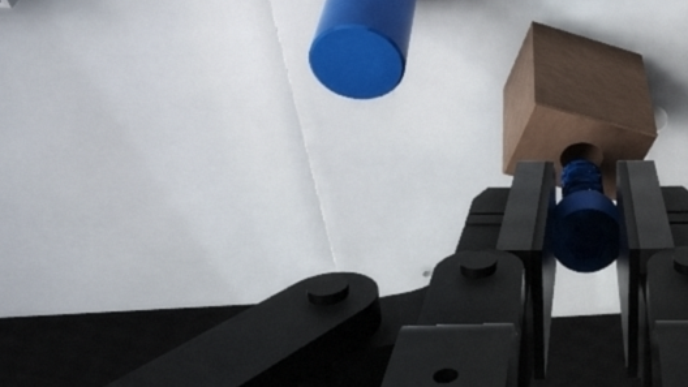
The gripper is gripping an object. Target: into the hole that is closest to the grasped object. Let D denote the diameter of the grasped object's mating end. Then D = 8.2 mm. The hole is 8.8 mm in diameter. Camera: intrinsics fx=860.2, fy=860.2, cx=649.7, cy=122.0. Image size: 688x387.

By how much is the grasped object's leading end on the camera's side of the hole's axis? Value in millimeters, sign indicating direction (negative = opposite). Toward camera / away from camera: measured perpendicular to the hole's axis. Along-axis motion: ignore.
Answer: -1.6

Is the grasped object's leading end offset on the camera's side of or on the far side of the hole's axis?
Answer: far side

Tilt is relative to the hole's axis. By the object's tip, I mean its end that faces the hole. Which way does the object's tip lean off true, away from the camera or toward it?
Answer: Away

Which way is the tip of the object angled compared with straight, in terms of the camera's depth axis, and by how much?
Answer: Away from the camera, 19°
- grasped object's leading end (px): (581, 177)
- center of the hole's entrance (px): (581, 158)
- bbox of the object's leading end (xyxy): [560, 158, 601, 195]
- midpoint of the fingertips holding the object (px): (586, 225)
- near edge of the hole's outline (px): (579, 142)
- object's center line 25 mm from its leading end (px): (586, 233)
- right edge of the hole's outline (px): (602, 156)
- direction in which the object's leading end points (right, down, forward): [-0.11, -0.34, 0.93]
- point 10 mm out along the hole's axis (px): (584, 192)
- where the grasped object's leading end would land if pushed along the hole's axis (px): (580, 164)
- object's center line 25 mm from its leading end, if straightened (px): (589, 270)
